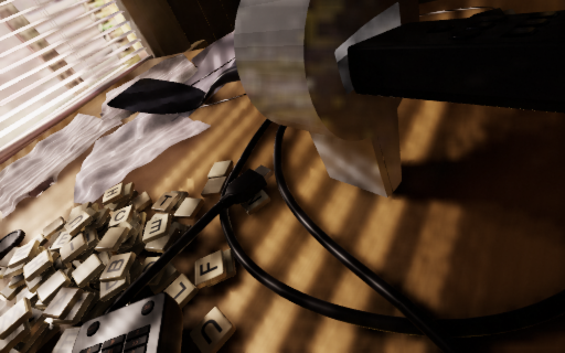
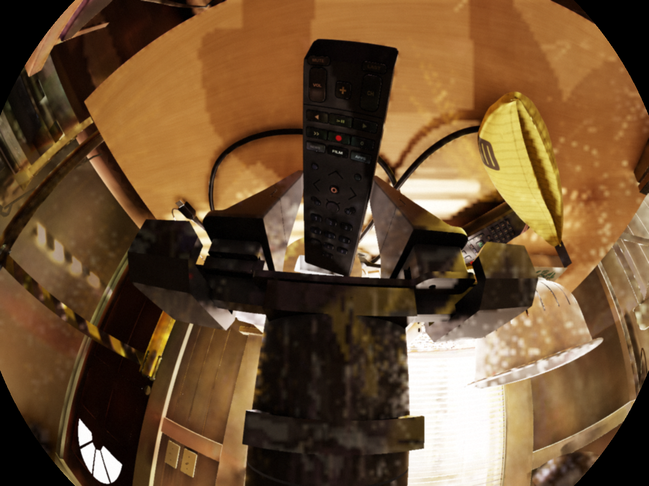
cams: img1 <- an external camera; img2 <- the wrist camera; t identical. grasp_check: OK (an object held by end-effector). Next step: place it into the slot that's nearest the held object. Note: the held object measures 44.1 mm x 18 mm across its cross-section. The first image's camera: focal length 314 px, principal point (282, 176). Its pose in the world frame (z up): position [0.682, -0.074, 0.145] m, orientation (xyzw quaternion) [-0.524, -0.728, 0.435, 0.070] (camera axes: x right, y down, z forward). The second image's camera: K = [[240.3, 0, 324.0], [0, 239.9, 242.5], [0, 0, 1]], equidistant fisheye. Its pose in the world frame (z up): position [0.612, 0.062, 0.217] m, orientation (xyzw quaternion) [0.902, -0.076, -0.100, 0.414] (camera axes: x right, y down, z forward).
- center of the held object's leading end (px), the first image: (379, 56)
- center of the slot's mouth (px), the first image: (372, 46)
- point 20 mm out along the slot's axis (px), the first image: (416, 45)
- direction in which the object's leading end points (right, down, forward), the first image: [-0.68, -0.26, 0.69]
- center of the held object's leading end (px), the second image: (329, 263)
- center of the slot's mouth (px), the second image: (319, 267)
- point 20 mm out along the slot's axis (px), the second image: (321, 254)
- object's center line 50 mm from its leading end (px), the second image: (333, 226)
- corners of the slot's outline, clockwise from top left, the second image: (298, 254), (345, 262), (342, 280), (293, 271)
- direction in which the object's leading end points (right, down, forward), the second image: [-0.05, 0.64, 0.77]
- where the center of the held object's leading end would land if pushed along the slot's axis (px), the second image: (328, 268)
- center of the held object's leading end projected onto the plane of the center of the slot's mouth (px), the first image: (360, 56)
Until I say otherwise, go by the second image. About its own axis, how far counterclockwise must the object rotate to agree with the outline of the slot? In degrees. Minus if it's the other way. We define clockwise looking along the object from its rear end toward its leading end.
12
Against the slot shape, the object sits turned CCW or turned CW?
CW
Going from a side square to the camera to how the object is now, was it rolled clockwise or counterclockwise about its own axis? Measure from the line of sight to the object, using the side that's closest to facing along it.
clockwise
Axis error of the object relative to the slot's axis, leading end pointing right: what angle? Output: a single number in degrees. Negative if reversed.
1
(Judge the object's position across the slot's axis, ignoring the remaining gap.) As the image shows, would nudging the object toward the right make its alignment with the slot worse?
Yes
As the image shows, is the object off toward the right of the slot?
Yes
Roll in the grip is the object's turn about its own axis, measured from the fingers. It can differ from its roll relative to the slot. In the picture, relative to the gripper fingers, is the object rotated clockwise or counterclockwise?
It's rotated clockwise.
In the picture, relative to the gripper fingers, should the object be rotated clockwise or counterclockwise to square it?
It should be rotated counterclockwise.
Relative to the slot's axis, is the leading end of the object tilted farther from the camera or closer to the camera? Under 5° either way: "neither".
neither
